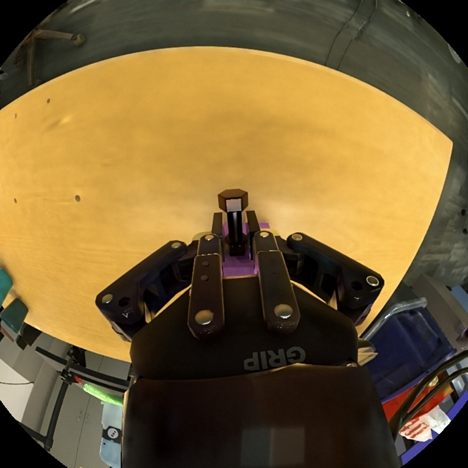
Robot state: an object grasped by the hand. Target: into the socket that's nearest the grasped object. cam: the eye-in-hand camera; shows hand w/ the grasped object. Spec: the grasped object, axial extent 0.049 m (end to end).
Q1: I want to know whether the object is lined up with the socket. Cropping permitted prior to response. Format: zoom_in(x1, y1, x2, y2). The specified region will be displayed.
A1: zoom_in(180, 180, 280, 280)
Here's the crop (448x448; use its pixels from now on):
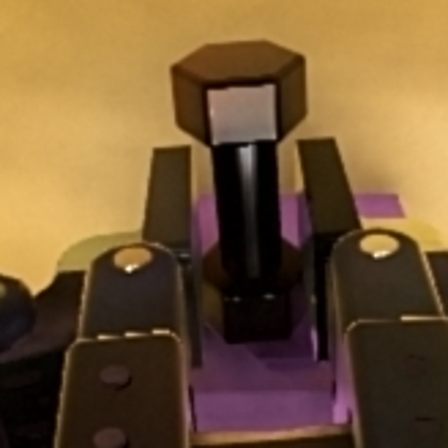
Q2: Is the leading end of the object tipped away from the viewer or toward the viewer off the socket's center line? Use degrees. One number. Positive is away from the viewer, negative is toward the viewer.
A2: 2
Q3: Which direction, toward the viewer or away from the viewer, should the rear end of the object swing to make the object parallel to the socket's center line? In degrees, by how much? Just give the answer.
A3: 2° away
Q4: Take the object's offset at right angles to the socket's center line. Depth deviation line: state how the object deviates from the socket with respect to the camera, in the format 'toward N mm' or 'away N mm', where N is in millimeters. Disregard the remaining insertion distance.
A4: away 1.4 mm
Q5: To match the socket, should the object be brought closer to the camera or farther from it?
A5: Closer
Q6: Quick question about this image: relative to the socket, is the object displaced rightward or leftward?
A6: It's displaced leftward.
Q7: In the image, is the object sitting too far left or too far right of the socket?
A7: Left
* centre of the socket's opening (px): (303, 328)
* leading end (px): (255, 315)
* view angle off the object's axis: 54°
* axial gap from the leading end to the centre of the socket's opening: 1.4 mm
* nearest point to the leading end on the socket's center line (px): (303, 321)
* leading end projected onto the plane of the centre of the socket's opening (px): (255, 322)
